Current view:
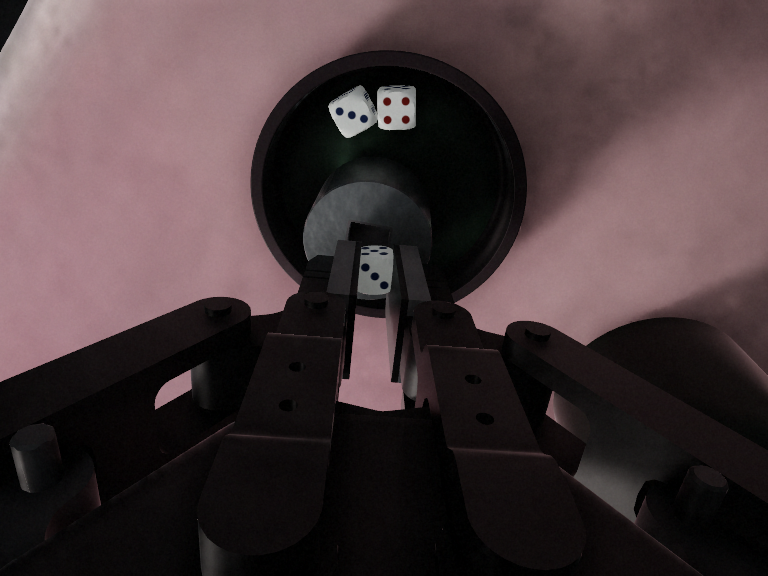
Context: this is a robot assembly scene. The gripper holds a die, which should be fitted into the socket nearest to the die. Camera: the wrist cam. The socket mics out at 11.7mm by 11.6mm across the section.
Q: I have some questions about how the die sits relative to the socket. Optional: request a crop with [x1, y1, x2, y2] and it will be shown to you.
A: [300, 190, 420, 310]
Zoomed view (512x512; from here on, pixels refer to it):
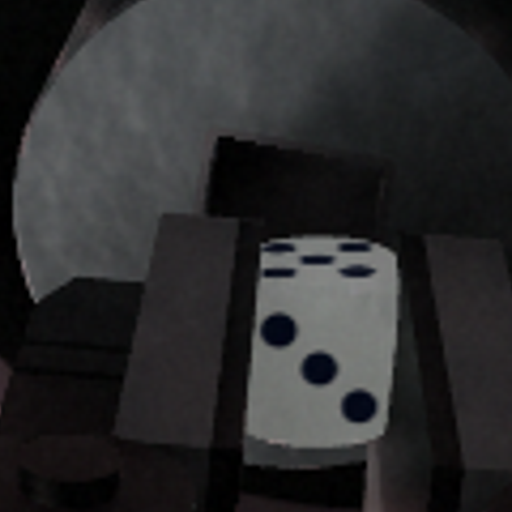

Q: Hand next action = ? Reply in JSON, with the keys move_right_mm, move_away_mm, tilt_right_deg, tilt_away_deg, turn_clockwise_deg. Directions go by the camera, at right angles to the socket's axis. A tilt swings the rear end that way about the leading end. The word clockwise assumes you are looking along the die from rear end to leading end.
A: {"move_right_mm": -2.9, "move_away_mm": -4.5, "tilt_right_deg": -3, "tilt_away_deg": 7, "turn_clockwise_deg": 11}

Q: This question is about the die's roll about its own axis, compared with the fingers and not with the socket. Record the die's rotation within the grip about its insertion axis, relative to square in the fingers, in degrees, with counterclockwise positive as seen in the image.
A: +6°

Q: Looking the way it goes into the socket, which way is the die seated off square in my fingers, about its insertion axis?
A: Counterclockwise
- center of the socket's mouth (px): (287, 230)
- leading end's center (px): (316, 313)
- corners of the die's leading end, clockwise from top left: (233, 236), (398, 234), (397, 387), (237, 390)
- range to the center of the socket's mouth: 15.3 cm
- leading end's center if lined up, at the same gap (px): (284, 245)
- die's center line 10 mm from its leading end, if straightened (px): (306, 380)
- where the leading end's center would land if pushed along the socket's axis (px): (319, 297)
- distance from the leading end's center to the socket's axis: 5.4 mm
